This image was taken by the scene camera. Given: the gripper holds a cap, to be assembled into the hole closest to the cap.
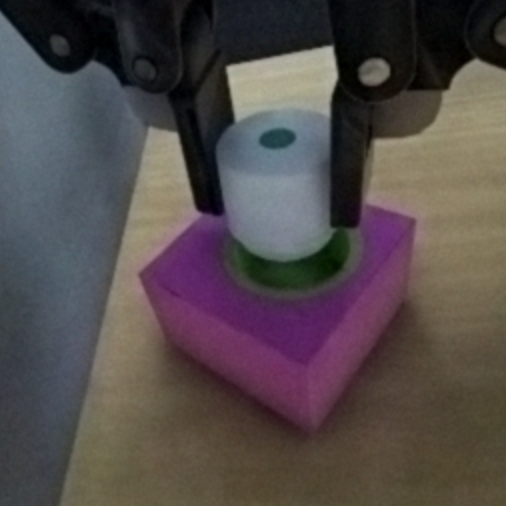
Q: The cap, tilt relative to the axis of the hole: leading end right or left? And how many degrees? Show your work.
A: Leading end at (284, 227)
20 mm back along its center line: (279, 168)
If it were straight, that would be at (277, 168)
The difference has a component of 2.1 px right
At about 4.14 px/mm, that's 2.1 / 4.14 = 0.5 mm
Its tail end leans asin(0.5 / 20) = 1° that way, so its leading end points left
Answer: 1 deg left

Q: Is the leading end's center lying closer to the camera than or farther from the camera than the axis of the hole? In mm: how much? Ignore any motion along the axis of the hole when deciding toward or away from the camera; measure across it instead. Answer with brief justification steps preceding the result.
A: Leading end at (284, 227), hole at (290, 245)
Gap along the axis ≈ 4.9 mm
Pushed straight in, it lands at (286, 240)
Its miss has a component of 5.3 px farther from the camera
Scale that way ≈ 2.52 px/mm
Offset = 5.3 / 2.52 = 2.1 mm
Answer: 2.1 mm farther
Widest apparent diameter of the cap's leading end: 95 px
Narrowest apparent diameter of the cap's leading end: 63 px
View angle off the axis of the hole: 45 deg
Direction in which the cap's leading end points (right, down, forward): [0.21, 0.72, 0.66]
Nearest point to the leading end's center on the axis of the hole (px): (288, 232)
